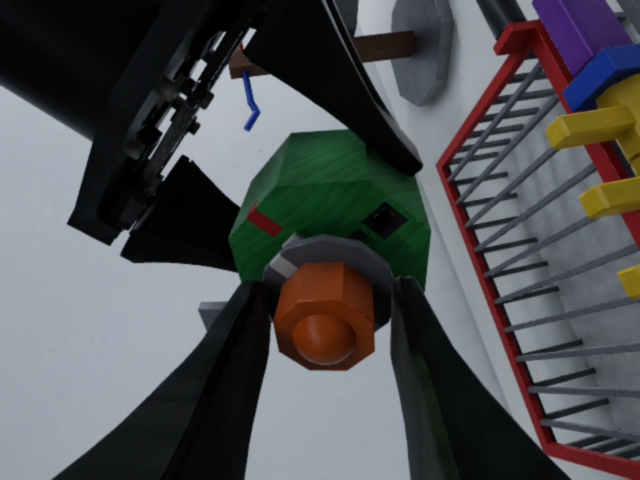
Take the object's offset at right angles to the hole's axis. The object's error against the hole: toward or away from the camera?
Toward
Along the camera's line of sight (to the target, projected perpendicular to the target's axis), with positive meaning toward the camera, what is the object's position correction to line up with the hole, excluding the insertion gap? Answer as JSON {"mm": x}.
{"mm": -3.3}
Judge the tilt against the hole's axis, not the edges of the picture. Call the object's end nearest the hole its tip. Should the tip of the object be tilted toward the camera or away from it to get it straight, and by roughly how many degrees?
Toward the camera, 5°
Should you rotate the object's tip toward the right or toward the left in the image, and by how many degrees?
Toward the left, 2°
